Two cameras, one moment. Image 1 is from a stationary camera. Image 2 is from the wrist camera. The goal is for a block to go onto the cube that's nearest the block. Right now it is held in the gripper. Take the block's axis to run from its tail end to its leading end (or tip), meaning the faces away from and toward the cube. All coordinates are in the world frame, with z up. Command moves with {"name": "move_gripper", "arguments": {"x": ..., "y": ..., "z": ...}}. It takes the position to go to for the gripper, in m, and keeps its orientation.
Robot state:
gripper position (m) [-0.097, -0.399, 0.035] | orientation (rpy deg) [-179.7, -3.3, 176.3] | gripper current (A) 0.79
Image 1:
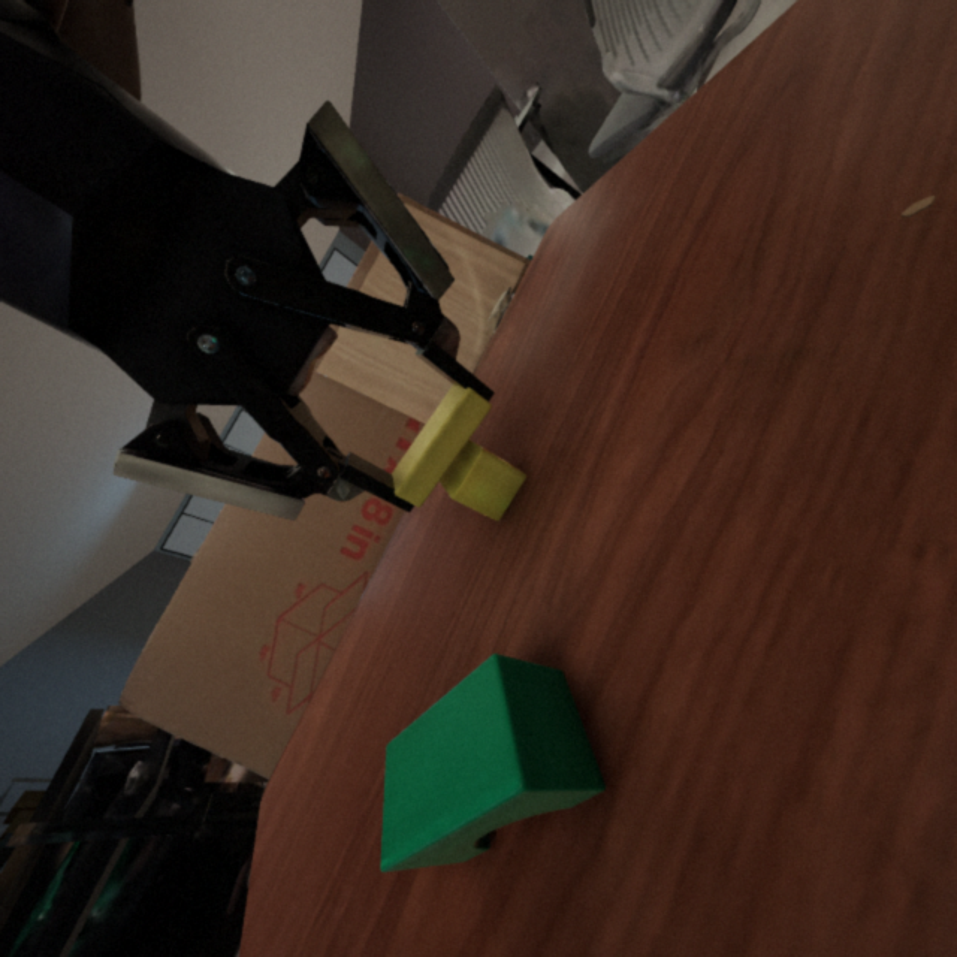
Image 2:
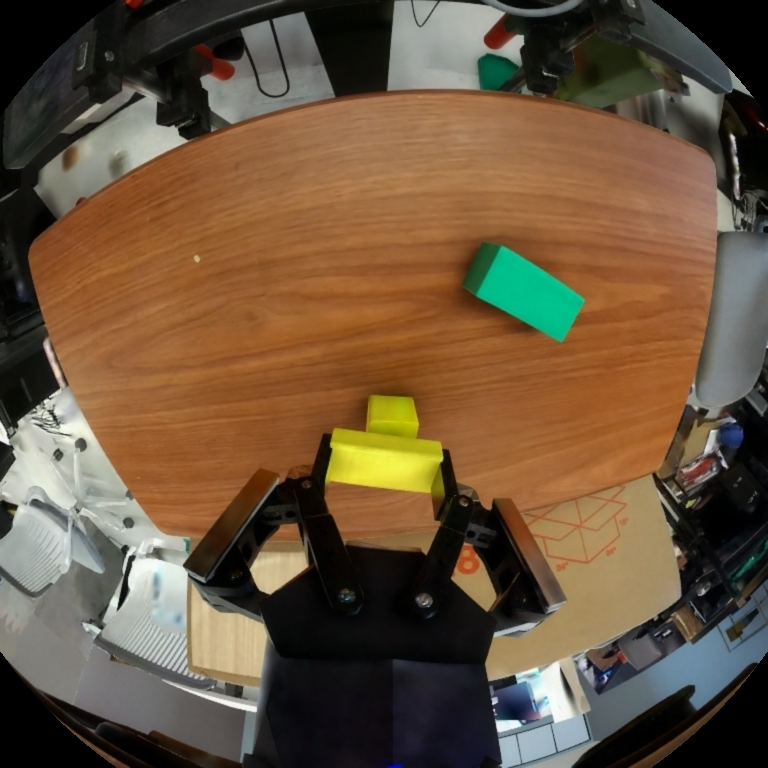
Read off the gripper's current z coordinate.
0.035 m
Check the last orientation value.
[-179.7, -3.3, 176.3]
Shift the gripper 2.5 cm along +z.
{"name": "move_gripper", "arguments": {"x": -0.097, "y": -0.399, "z": 0.060}}
